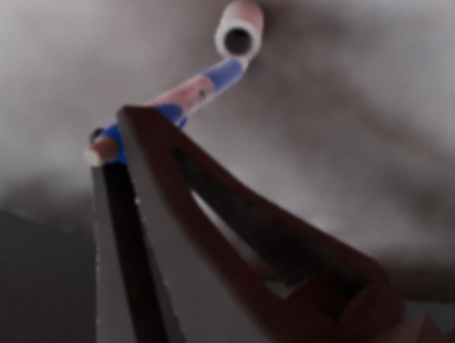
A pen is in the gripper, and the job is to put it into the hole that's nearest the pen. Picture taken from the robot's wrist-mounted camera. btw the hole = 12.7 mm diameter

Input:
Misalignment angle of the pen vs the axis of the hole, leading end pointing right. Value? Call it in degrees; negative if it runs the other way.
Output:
13
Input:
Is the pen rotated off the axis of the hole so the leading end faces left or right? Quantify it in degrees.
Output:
13 degrees right
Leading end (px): (244, 61)
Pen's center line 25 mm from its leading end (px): (229, 71)
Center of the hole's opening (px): (237, 41)
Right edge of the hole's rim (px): (251, 44)
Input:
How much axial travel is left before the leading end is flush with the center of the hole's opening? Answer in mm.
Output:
Hard to tell from this far: probably 0 to 12 mm. A closer look would settle it.
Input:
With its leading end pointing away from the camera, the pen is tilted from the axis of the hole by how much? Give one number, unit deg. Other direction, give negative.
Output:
8
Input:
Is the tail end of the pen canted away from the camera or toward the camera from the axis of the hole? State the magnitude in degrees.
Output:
8 degrees toward
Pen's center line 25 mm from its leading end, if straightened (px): (240, 82)
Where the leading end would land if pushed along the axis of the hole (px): (244, 59)
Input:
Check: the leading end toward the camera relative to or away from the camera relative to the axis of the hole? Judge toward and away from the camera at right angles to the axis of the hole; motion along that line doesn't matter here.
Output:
Away
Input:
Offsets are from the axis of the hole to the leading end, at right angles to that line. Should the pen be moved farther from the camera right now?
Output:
No
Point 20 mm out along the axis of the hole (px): (234, 55)
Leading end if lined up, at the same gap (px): (237, 43)
